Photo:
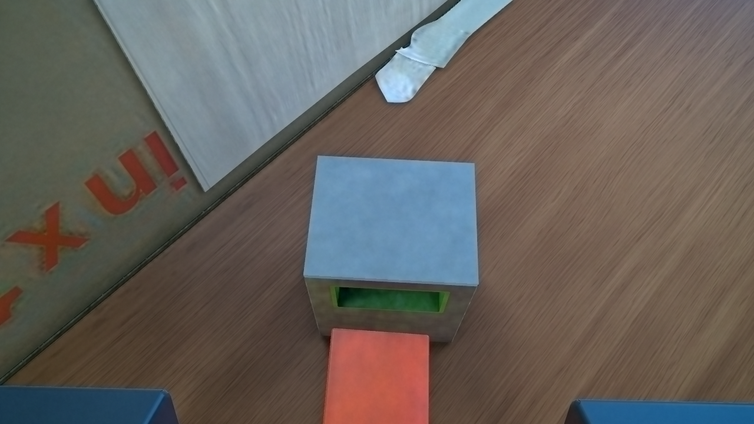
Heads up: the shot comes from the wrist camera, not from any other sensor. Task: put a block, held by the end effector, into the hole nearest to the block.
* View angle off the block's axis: 73.2°
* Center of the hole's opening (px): [389, 299]

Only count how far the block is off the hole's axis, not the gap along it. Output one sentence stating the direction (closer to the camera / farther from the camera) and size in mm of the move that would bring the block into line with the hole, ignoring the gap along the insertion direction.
Move it 3 mm farther from the camera.

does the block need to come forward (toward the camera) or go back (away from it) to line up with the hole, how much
back, 3 mm
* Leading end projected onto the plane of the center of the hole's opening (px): [381, 296]

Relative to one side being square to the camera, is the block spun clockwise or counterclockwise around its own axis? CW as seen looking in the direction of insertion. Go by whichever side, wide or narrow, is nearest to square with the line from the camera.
Clockwise
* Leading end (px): [379, 337]
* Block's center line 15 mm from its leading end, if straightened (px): [376, 389]
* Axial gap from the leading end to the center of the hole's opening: 13 mm
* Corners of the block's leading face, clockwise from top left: [331, 327], [429, 334], [422, 347], [331, 341]
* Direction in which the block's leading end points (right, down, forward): [0.05, -0.87, 0.49]
